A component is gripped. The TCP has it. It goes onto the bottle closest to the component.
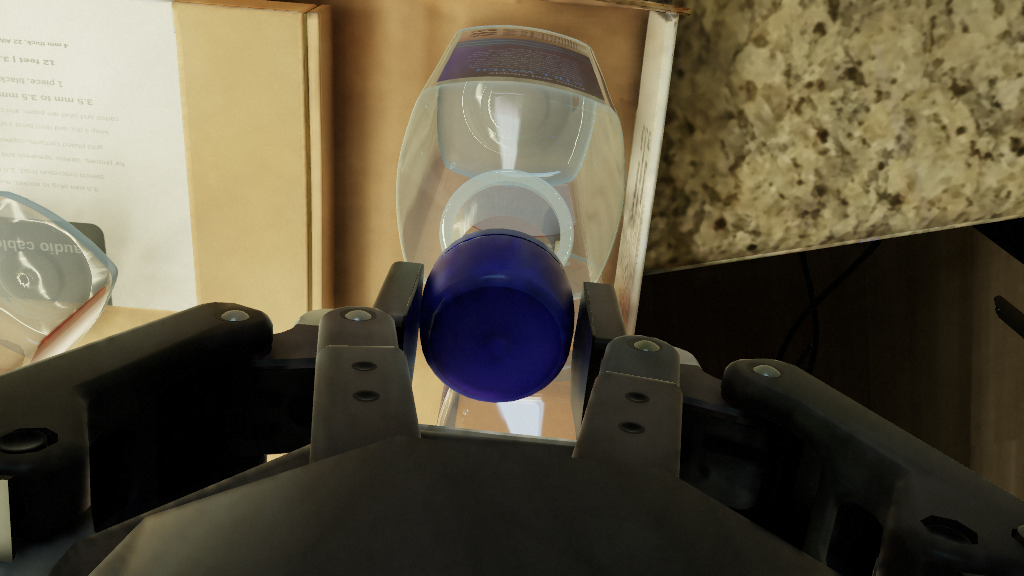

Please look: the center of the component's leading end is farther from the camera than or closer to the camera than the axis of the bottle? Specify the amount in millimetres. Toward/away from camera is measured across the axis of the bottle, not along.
farther, 0.6 mm
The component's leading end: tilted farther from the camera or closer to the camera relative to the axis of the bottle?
closer
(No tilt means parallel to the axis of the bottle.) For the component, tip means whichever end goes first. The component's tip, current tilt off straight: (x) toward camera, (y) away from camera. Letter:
x
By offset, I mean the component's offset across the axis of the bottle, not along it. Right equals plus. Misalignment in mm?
-0.8 mm
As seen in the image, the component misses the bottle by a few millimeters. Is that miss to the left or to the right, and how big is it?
To the left, 0.8 mm
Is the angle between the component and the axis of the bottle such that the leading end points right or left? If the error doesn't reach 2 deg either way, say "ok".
ok
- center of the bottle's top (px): (504, 263)
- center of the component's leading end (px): (498, 290)
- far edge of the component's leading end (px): (493, 351)
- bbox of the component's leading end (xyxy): [428, 226, 569, 350]
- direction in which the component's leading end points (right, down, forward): [0.02, -0.46, 0.89]
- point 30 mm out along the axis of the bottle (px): (500, 319)
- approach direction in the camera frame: [0.02, -0.40, 0.92]
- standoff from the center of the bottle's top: 14.6 mm
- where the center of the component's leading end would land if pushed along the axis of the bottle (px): (501, 265)
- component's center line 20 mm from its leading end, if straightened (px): (495, 332)
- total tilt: 4 deg
